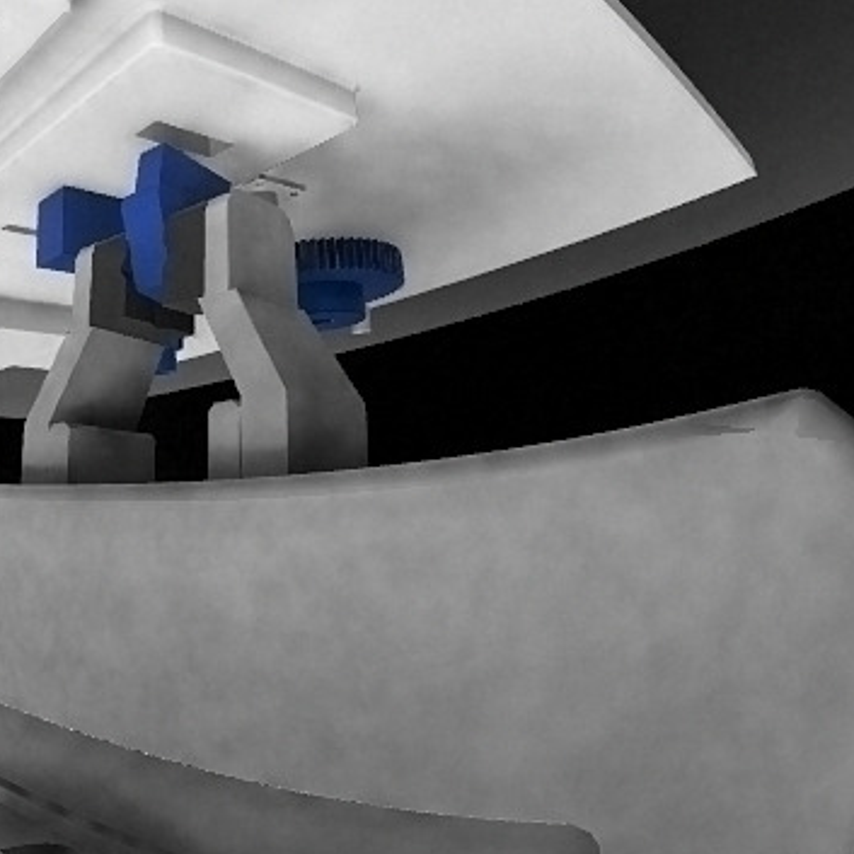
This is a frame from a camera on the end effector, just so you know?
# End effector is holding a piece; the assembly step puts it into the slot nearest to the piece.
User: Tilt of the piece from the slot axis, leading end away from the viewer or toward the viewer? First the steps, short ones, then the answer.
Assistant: Leading end at (186, 168)
10 mm back along its center line: (182, 215)
If it were straight, that would be at (188, 218)
The difference has a component of 2.5 px toward the viewer
At about 1.89 px/mm, that's 2.5 / 1.89 = 1.3 mm
Its back end leans asin(1.3 / 10) = 7° that way, so its leading end points away from the viewer
Answer: Away

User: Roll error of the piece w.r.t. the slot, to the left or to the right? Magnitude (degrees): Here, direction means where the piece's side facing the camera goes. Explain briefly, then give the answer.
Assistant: Across its leading end, its midline runs from (151, 148) to (219, 188)
Matched to the slot, that would run from (147, 150) to (223, 186)
So it's rolled about 7° to the right
Answer: Right, 7 degrees

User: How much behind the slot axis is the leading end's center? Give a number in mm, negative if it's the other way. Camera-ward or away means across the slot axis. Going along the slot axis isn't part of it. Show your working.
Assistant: Leading end at (186, 168), slot at (185, 141)
Gap along the axis ≈ 7.6 mm
Pushed straight in, it lands at (184, 132)
Its miss has a component of 8.2 px toward the viewer
Scale that way ≈ 2.27 px/mm
Offset = 8.2 / 2.27 = 3.6 mm
Answer: -3.6

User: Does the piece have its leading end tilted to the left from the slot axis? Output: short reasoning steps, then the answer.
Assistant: Leading end at (186, 168)
10 mm back along its center line: (182, 215)
If it were straight, that would be at (188, 218)
The difference has a component of 6.8 px to the left
At about 5.44 px/mm, that's 6.8 / 5.44 = 1.2 mm
Its back end leans asin(1.2 / 10) = 7° that way, so its leading end points to the right
Answer: No
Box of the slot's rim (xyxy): [133, 121, 235, 158]
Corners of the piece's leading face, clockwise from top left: (139, 154), (164, 141), (231, 182), (206, 193)
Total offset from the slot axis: 3.6 mm
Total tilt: 10 degrees
